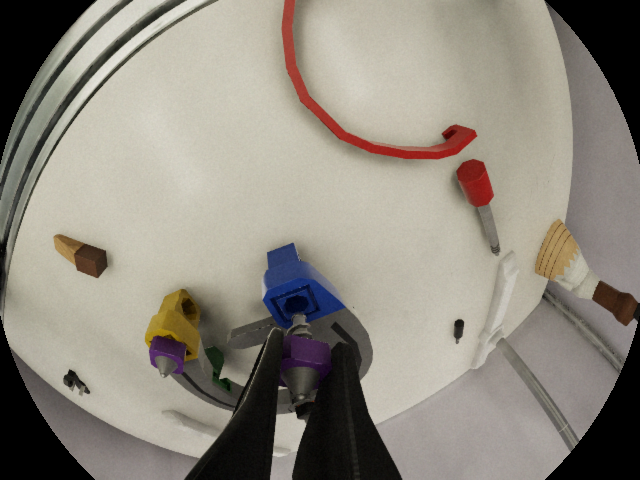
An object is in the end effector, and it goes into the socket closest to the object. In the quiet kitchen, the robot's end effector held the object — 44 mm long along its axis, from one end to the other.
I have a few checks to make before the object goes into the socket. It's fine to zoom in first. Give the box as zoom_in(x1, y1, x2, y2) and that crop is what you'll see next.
zoom_in(250, 280, 350, 380)
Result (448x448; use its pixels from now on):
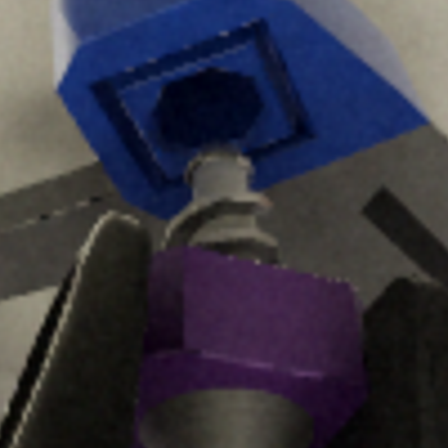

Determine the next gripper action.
Swing the object's back end 8.6 degrees to the right and 3.3 degrees further from the camera, pivoting on its leading end. Then slide it straight in.

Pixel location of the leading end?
(218, 157)

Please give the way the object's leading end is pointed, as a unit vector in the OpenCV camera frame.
[-0.09, -0.42, 0.90]

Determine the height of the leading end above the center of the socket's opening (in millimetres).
6.8 mm

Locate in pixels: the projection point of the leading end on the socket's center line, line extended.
(219, 158)

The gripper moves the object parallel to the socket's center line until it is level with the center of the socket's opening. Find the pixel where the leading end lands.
(208, 114)

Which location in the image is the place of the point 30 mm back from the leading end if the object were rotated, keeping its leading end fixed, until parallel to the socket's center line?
(280, 393)
